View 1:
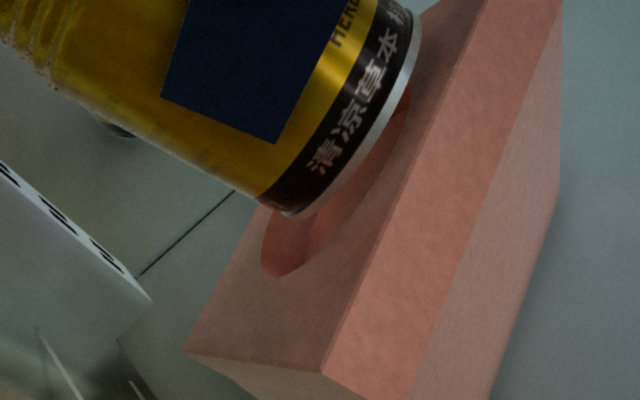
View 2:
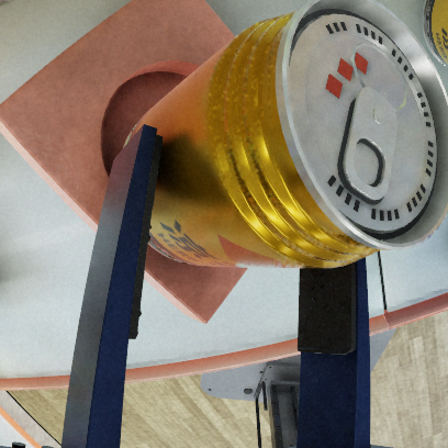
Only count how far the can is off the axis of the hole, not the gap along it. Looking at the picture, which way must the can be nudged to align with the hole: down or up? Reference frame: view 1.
Down
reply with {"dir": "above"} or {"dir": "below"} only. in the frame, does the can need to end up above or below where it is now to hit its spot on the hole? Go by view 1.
{"dir": "below"}
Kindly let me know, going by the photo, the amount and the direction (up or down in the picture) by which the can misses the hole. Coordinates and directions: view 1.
Up, 15.4 mm
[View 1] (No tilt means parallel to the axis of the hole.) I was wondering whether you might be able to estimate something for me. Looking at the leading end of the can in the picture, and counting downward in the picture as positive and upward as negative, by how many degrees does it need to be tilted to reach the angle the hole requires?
+4°
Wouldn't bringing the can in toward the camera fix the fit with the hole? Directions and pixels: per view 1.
No
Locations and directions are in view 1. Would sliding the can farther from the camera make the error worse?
No
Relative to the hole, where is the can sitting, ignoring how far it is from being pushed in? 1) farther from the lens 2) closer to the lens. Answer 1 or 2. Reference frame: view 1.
2
